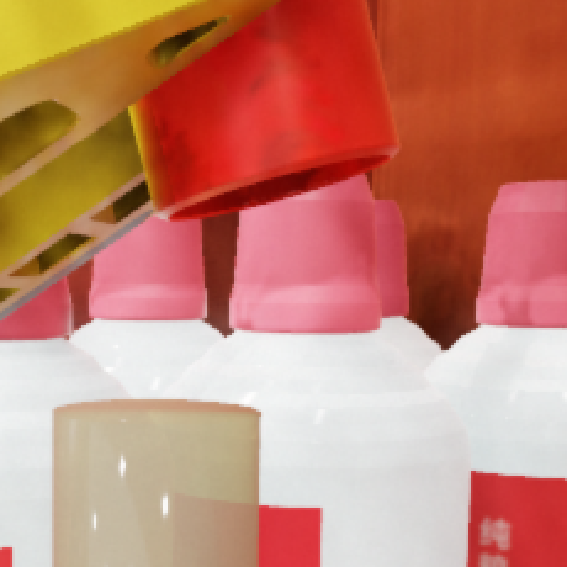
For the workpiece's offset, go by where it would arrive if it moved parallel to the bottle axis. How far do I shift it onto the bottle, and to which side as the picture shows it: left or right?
10.1 mm to the left
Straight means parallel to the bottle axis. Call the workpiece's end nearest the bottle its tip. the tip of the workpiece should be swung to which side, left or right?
left
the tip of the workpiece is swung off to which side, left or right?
right
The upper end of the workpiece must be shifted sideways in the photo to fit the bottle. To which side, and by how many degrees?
Right, 15°
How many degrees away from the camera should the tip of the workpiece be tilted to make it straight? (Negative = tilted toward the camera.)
3°
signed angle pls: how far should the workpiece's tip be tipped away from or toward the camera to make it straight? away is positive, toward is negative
+3°
